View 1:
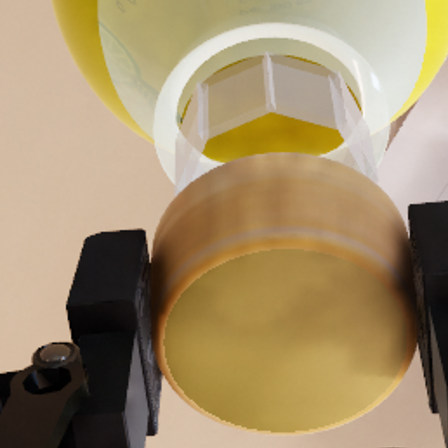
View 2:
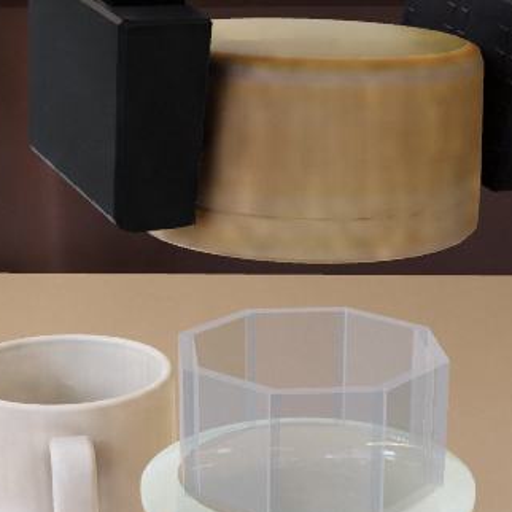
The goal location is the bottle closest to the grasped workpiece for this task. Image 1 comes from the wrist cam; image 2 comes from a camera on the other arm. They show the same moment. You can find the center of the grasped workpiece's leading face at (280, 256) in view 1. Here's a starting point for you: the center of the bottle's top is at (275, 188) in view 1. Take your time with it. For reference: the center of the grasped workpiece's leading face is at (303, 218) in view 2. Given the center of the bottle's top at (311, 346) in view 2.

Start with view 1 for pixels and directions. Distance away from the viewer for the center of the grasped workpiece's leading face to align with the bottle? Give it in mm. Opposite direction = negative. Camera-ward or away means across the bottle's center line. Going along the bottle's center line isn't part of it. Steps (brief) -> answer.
View 1: leading end at (280, 256), bottle at (275, 188)
View 2: leading end at (303, 218), bottle at (311, 346)
Let g be the gap along the axis, d the offset away from view 1's camera, and s the offset to the right in view 1
s ≈ -0.1 mm
In view 1 it looks 8.4 mm out along the axis: 0.58 g + 0.81 d = 8.4
In view 2 it looks 11.7 mm out along the axis: 0.95 g + 0.28 d - 0.16 s = 11.7
Solving: g = 11.7 mm, d = 2.0 mm
So: -2.0
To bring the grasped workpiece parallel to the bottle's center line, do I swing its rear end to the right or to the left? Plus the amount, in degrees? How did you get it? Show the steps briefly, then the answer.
Leading end at (280, 256)
10 mm back along its center line: (283, 309)
If it were straight, that would be at (284, 309)
The difference has a component of 1.3 px to the left
At about 8.58 px/mm, that's 1.3 / 8.58 = 0.2 mm
Its rear end leans asin(0.2 / 10) = 1° that way, so its leading end points to the right
So: Right, 1°
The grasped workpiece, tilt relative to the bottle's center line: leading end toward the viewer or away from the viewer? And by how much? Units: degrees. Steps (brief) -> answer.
Leading end at (280, 256)
10 mm back along its center line: (283, 309)
If it were straight, that would be at (284, 309)
The difference has a component of 0.4 px toward the viewer
At about 6.54 px/mm, that's 0.4 / 6.54 = 0.1 mm
Its rear end leans asin(0.1 / 10) = 1° that way, so its leading end points away from the viewer
So: Away, 1°
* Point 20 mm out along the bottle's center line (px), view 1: (283, 287)
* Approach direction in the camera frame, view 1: [0.00, -0.57, 0.82]
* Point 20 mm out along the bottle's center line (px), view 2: (315, 131)
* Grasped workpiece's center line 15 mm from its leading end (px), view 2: (309, 51)
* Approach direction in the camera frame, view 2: [-0.02, 0.94, 0.35]
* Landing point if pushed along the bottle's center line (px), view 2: (301, 340)
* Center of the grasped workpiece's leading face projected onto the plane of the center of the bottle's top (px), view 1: (275, 200)
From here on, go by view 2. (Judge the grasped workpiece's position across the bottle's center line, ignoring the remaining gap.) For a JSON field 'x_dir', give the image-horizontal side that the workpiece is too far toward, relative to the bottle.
left
